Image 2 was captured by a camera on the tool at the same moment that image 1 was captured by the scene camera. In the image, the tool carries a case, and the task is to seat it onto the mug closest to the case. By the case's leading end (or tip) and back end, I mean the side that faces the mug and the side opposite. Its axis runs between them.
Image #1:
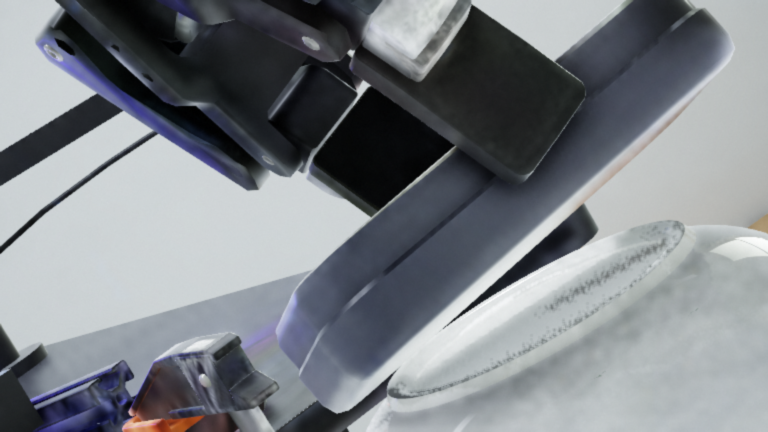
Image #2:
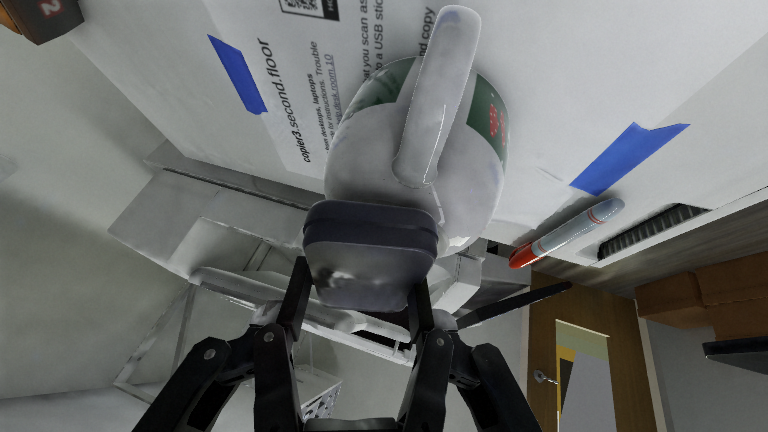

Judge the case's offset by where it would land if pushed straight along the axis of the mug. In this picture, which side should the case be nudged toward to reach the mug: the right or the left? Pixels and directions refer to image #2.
It should be nudged toward the right.
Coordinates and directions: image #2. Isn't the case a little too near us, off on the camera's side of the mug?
No
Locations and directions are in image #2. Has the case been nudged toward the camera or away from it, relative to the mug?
Away from it
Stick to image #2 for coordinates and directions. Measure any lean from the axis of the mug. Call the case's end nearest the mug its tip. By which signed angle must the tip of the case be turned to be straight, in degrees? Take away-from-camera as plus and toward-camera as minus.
-8.8°
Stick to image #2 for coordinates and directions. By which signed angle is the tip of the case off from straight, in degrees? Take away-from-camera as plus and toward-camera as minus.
+8.8°
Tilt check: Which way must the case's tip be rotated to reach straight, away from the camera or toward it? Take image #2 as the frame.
The tip must be rotated 8.8° toward the camera.
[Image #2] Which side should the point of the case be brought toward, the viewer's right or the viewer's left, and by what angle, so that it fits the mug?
The viewer's right, 15.3°
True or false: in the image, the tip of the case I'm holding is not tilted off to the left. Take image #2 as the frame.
False
